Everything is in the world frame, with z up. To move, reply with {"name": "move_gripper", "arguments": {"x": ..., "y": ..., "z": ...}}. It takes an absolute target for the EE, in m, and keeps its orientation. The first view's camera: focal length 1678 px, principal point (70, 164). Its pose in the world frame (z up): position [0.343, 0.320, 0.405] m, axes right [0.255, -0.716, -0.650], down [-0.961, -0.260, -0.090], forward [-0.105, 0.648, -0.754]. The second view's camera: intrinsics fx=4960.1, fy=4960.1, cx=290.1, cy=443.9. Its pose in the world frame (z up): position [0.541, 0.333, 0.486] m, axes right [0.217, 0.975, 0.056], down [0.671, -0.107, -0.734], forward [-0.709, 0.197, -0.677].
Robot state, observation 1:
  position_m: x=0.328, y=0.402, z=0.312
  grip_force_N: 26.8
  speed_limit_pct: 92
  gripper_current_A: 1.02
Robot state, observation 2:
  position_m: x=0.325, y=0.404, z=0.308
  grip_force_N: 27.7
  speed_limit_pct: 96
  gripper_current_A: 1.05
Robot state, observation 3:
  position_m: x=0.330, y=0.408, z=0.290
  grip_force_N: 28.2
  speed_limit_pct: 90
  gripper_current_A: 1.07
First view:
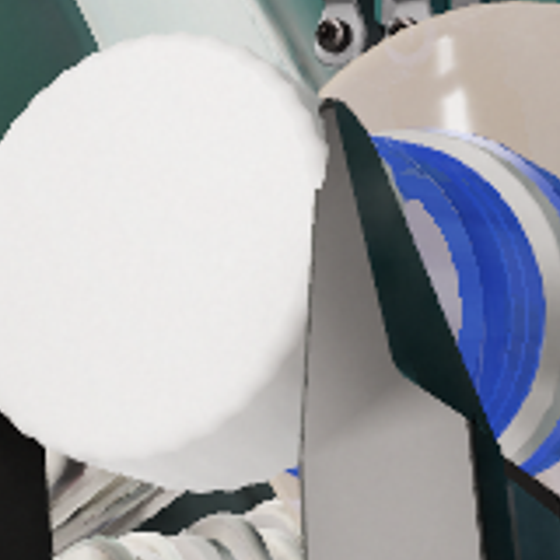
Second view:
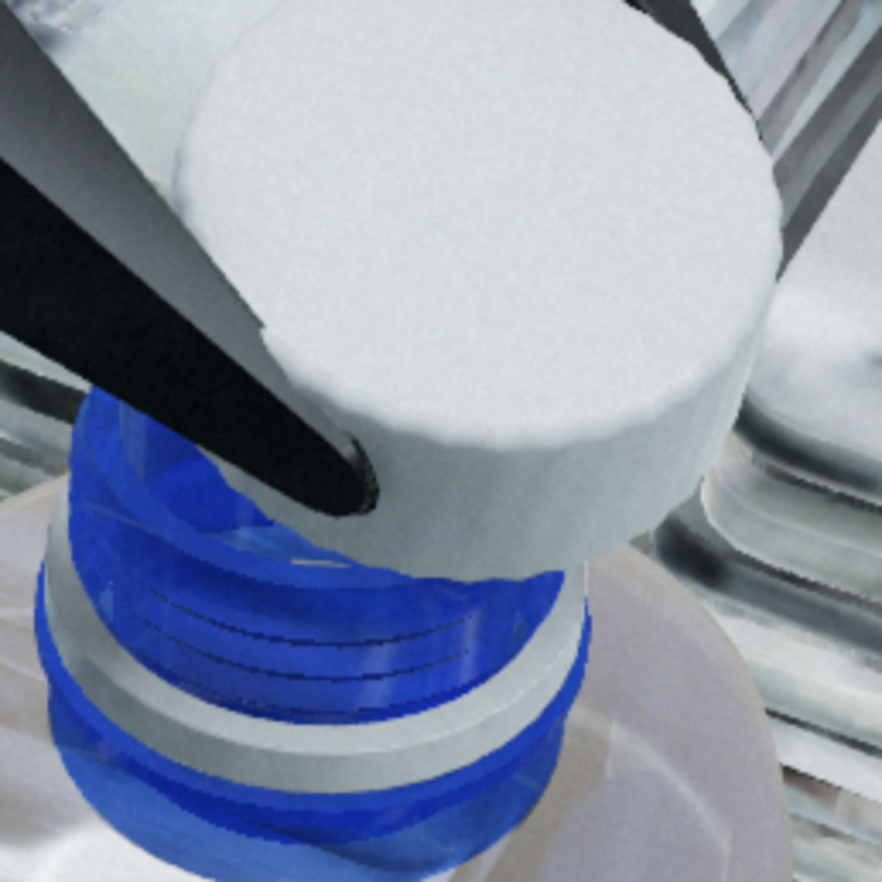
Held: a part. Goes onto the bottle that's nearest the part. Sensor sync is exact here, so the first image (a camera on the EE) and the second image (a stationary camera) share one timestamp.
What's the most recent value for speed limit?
90%

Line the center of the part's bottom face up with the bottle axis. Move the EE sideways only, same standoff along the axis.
{"name": "move_gripper", "arguments": {"x": 0.330, "y": 0.401, "z": 0.290}}

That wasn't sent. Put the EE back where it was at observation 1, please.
{"name": "move_gripper", "arguments": {"x": 0.328, "y": 0.402, "z": 0.312}}

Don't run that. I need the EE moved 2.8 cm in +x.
{"name": "move_gripper", "arguments": {"x": 0.358, "y": 0.408, "z": 0.290}}
